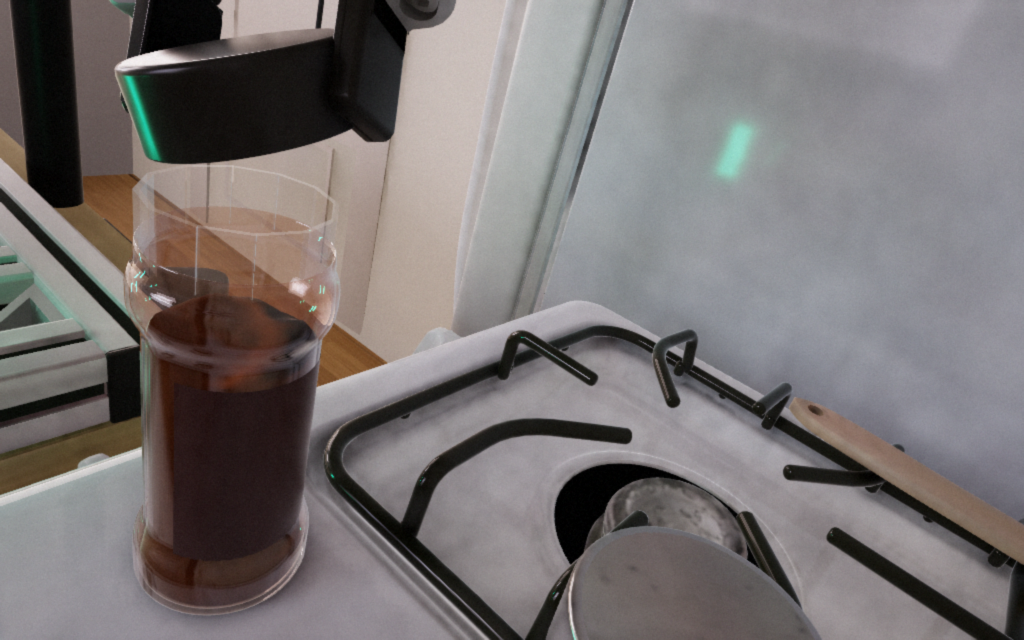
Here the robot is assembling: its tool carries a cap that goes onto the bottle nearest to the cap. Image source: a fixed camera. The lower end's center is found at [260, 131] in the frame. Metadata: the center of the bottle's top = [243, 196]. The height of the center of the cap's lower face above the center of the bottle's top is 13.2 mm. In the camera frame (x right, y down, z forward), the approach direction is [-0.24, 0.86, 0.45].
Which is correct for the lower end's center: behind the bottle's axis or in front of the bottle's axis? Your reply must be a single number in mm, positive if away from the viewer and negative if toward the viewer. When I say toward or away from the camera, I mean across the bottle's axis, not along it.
9

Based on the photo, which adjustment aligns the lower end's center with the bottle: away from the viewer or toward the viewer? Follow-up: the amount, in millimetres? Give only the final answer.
toward, 9 mm

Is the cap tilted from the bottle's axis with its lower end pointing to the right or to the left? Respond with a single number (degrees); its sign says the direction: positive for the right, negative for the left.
20

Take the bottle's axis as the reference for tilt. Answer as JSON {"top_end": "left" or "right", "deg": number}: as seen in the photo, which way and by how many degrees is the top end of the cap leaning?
{"top_end": "left", "deg": 20}

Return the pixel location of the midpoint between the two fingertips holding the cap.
[256, 136]

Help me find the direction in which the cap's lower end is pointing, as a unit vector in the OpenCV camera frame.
[0.11, 0.86, 0.50]

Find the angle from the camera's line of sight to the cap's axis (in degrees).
79°

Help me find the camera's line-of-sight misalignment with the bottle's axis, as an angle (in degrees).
70°

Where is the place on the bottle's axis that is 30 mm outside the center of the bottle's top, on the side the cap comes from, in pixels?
[250, 61]

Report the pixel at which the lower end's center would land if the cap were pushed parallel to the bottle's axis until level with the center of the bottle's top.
[257, 185]

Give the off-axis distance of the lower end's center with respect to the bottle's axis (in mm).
9 mm
